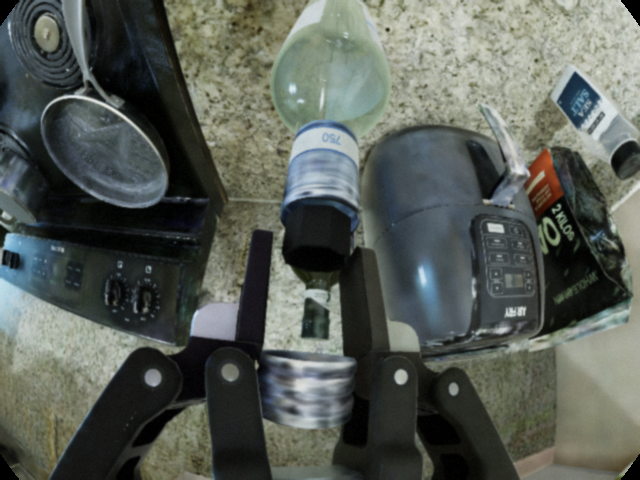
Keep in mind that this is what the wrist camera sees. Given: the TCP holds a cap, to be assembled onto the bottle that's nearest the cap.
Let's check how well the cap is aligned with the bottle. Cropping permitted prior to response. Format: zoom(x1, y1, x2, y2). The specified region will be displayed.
zoom(210, 160, 530, 480)
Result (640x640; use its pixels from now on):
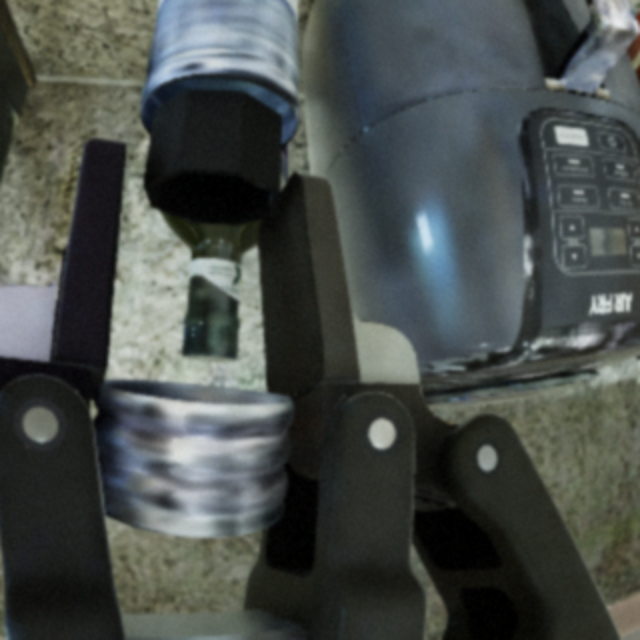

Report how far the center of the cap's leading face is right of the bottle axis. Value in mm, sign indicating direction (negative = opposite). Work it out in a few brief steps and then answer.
Leading end at (195, 391), bottle at (212, 200)
Gap along the axis ≈ 32.1 mm
Pushed straight on, it lands at (211, 195)
Its miss has a component of 2.0 px left
Scale that way ≈ 5.94 px/mm
Offset = 2.0 / 5.94 = 0.3 mm
Answer: -0.3

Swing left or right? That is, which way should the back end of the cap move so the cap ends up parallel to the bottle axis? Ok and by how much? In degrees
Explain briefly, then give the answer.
Leading end at (195, 391)
10 mm back along its center line: (189, 455)
If it were straight, that would be at (189, 456)
The difference has a component of 0.9 px left
At about 6.83 px/mm, that's 0.9 / 6.83 = 0.1 mm
Its back end leans asin(0.1 / 10) = 1° that way, so its leading end points right
Answer: 1° right

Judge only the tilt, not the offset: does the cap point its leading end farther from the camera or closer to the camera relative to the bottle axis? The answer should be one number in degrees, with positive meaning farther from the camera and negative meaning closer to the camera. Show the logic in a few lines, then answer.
If it were straight, the cap would be seen about 87° from end-on
It's seen about 95° from end-on
Its back end leans 95 - 87 = 8° farther from the camera, so its leading end points closer to the camera
Answer: -8

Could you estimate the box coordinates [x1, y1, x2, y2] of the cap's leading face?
[95, 378, 295, 405]

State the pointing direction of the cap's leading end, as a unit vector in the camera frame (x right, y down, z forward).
[0.09, -0.94, 0.34]
